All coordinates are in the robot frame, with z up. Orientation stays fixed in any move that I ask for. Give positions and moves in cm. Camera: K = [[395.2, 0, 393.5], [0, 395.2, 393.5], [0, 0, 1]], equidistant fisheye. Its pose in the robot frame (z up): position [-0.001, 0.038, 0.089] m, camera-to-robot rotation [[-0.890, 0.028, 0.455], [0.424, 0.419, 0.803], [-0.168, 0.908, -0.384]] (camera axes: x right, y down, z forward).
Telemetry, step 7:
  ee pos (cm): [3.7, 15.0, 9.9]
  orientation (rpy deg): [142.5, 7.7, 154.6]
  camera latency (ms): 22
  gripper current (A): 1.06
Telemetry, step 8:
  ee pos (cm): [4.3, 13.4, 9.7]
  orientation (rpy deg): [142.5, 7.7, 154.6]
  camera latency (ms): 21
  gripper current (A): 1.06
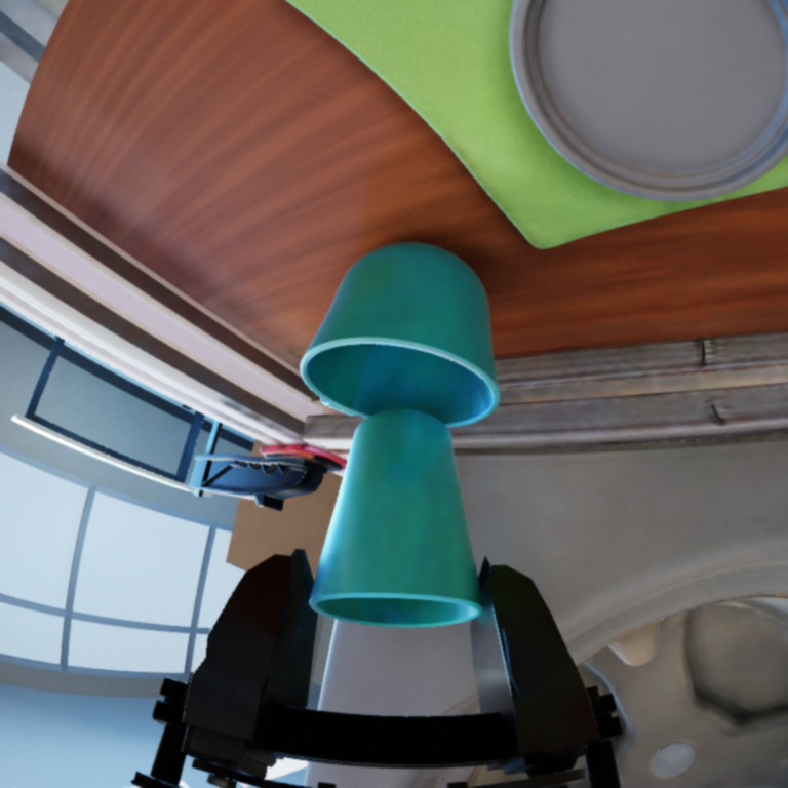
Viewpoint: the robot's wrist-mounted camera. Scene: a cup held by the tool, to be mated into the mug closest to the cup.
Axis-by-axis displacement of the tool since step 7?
[0.6, -1.6, -0.2]
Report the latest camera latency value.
21 ms
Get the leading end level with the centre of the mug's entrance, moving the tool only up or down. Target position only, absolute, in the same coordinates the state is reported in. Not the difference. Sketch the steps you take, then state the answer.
Now at [4.3, 13.4, 9.7]
Move by [0.0, 0.0, -1.0]
x: 4.3 + 0.0 = 4.3
y: 13.4 + 0.0 = 13.4
z: 9.7 - 1.0 = 8.7
=> [4.3, 13.4, 8.7]
